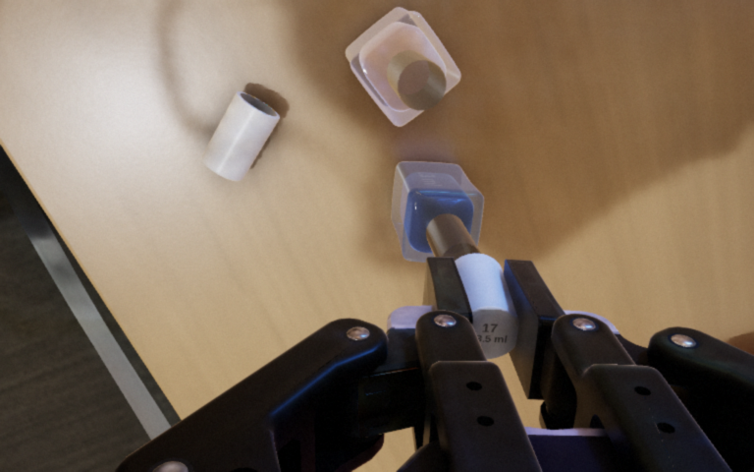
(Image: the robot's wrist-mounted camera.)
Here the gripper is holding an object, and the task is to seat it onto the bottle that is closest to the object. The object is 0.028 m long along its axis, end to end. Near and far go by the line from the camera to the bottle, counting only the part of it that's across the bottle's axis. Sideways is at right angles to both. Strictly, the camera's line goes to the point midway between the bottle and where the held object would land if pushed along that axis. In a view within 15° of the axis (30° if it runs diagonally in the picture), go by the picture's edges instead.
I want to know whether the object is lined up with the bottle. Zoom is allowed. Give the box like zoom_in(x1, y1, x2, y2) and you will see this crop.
zoom_in(400, 210, 560, 370)
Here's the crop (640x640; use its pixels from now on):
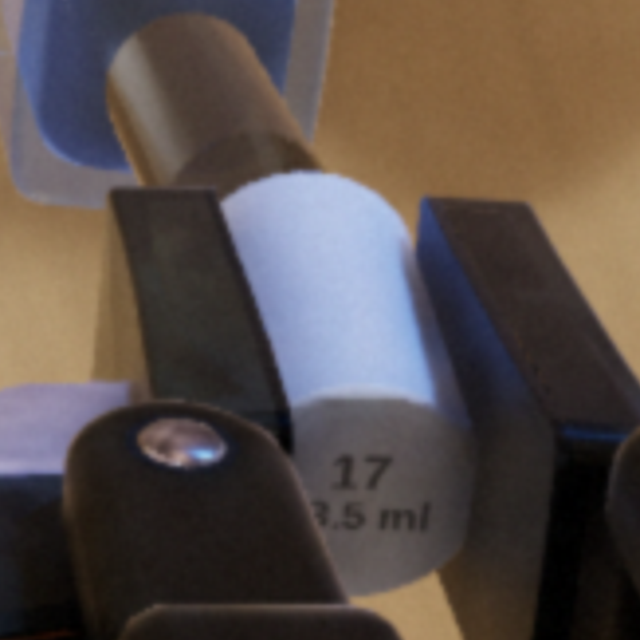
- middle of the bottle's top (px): [248, 212]
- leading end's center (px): [297, 273]
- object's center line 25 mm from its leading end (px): [351, 475]
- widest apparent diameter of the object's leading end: 235 px
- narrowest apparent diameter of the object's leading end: 199 px
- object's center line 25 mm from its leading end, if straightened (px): [392, 450]
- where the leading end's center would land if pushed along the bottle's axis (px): [282, 246]

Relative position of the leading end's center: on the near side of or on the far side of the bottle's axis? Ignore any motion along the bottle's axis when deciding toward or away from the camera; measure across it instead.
far side

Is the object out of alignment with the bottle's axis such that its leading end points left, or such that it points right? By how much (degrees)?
right, 7.0°

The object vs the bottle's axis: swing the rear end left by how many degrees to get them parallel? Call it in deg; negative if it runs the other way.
-7.0

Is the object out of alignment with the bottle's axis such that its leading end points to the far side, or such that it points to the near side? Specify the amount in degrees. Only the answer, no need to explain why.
near side, 1.0°
